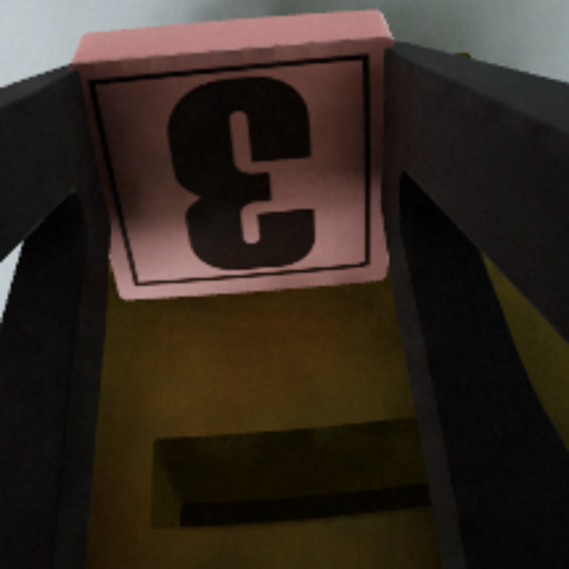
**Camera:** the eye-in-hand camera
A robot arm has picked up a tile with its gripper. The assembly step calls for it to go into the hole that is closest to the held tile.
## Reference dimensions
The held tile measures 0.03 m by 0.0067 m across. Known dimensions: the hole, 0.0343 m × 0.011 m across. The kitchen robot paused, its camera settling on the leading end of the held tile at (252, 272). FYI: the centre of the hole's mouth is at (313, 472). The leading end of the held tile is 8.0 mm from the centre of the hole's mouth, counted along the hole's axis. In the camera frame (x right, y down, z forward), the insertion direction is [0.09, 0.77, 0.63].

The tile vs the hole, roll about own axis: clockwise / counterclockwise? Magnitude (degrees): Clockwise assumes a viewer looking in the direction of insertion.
1° counterclockwise

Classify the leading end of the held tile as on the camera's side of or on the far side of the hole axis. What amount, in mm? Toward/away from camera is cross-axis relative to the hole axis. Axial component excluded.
22.1 mm to the far side

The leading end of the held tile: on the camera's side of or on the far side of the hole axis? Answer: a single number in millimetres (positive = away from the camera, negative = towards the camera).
22.1

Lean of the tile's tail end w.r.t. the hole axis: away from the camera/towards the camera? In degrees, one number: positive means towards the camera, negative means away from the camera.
-6

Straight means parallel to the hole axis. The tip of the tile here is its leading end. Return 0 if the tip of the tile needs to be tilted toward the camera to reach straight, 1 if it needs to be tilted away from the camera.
1
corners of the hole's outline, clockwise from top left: (153, 438), (465, 410), (484, 498), (150, 528)
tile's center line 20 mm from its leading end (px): (238, 124)
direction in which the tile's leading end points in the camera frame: [0.07, 0.84, 0.54]
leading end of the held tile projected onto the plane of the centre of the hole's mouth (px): (258, 314)
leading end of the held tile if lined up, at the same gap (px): (311, 436)
